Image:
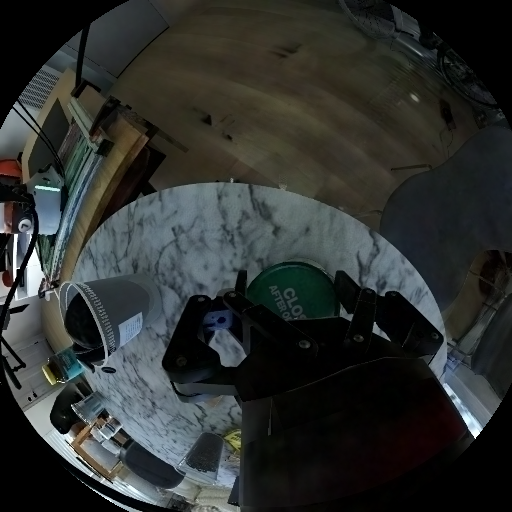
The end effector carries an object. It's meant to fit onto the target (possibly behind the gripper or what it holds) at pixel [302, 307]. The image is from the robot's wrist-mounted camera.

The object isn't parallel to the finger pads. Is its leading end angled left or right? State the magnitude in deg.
Unclear from this view: somewhere between 19 degrees left and 10 degrees right. A closer look or another angle would help.

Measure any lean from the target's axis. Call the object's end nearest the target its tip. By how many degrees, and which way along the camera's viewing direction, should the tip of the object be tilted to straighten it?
9° toward the camera

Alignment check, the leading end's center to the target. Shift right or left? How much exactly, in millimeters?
right, 10 mm

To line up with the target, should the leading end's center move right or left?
right

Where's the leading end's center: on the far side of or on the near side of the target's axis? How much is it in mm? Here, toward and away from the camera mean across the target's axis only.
near side, 6 mm

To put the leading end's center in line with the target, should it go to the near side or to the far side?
far side

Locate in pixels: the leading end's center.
(291, 311)

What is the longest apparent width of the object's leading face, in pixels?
98 px

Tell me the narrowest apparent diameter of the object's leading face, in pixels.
92 px

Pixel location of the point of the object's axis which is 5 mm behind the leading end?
(292, 312)

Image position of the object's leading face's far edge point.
(294, 356)

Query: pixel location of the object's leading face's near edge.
(286, 261)

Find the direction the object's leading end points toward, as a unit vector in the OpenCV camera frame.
[-0.01, 0.06, 1.00]

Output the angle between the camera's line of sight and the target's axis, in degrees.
22 degrees

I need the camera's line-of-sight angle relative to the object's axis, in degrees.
17 degrees

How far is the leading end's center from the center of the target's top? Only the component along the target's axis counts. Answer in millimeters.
Can't tell exactly at this size: probably 11 to 31 mm. A closer look would settle it.

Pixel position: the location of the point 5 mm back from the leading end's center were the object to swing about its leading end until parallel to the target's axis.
(291, 313)

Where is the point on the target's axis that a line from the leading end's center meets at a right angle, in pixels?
(303, 316)

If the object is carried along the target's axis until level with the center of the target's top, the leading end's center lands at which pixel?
(291, 302)
